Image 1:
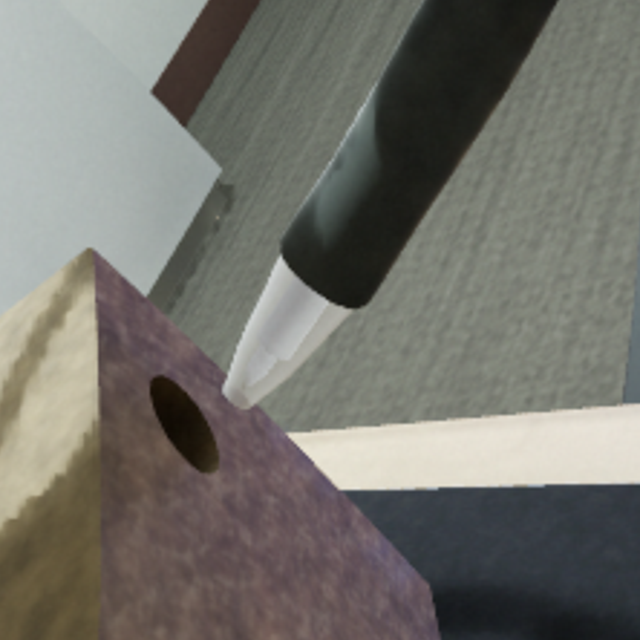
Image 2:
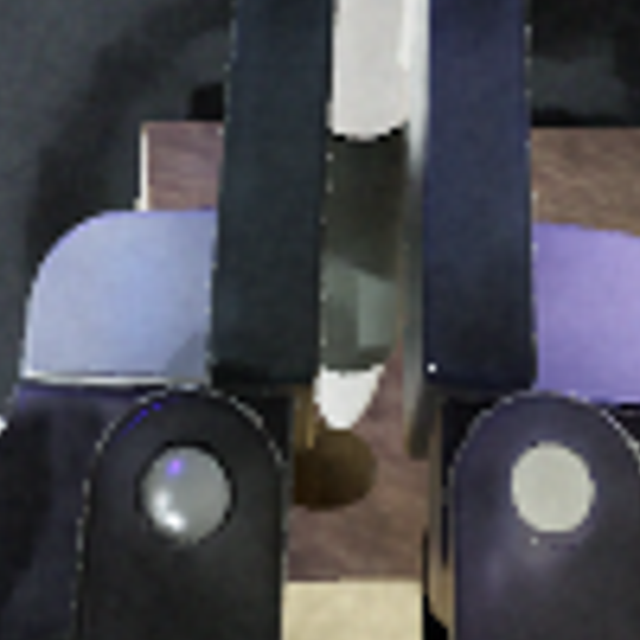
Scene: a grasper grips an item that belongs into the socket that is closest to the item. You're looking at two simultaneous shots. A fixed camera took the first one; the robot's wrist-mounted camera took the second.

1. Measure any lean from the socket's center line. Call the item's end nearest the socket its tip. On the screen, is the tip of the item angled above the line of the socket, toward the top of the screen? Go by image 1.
No
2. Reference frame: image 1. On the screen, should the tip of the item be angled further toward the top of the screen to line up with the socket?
Yes
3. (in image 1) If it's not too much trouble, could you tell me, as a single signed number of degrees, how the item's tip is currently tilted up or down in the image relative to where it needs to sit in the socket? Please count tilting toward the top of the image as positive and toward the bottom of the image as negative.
-19°
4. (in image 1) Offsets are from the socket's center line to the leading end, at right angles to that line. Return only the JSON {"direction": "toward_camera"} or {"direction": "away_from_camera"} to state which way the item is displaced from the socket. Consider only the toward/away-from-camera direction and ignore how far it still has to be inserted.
{"direction": "toward_camera"}
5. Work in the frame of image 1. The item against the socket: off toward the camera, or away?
toward the camera
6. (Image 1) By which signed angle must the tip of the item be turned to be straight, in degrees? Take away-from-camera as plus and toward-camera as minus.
-7°
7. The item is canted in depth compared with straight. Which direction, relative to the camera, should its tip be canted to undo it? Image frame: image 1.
Toward the camera
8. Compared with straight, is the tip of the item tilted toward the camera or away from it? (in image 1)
The tip is tilted 7° away from the camera.
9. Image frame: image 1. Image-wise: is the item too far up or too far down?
Too far down
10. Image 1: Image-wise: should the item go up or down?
Up
